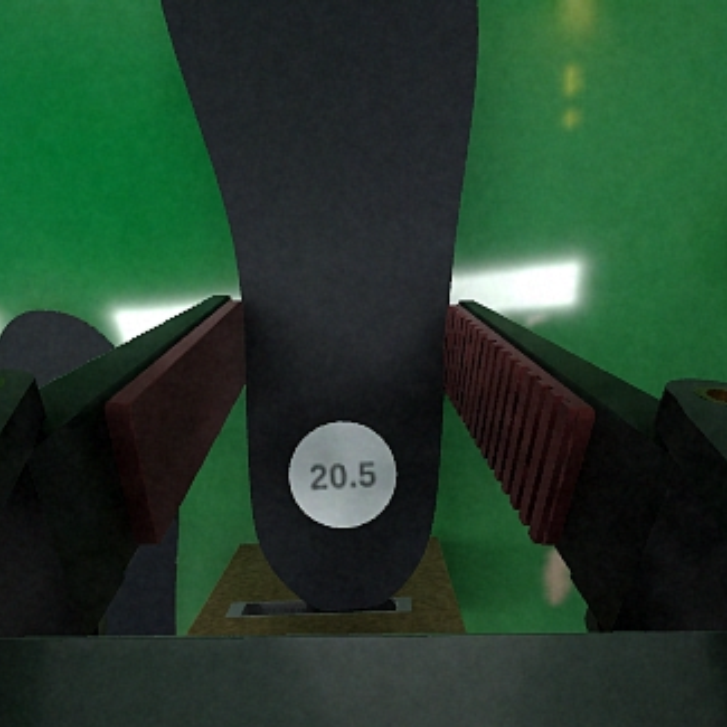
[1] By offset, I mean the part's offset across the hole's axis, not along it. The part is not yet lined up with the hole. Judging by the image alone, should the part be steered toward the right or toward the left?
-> Toward the left
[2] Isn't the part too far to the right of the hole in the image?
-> Yes
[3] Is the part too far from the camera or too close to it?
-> Too close to the camera, by 18.7 mm.
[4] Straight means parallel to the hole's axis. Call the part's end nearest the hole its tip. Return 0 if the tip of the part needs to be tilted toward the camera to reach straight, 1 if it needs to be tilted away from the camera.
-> 1
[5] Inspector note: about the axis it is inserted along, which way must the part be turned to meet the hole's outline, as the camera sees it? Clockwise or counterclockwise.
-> clockwise
